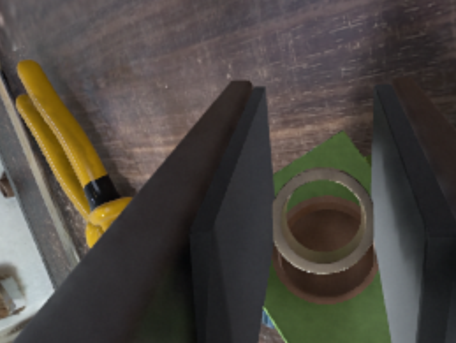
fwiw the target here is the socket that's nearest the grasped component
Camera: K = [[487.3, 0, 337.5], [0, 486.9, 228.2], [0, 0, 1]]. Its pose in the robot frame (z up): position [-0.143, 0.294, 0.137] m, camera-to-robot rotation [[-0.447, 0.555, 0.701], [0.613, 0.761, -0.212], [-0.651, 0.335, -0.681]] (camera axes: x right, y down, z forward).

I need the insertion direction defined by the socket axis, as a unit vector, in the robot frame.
[0.82, 0.00, -0.58]
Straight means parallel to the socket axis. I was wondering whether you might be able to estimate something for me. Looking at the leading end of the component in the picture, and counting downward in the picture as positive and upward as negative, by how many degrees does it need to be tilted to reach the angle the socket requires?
+24°
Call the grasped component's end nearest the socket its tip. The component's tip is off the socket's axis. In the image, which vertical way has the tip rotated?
Up
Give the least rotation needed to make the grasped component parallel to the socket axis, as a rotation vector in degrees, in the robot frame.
[11, -14, 16]
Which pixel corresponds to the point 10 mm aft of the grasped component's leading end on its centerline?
[323, 221]
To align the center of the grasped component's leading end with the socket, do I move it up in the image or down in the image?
Down
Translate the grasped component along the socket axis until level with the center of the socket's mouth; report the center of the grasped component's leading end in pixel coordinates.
[327, 242]
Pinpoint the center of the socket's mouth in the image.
[326, 248]
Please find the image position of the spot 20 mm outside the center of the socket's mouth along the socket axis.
[323, 228]
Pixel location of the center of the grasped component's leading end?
[323, 214]
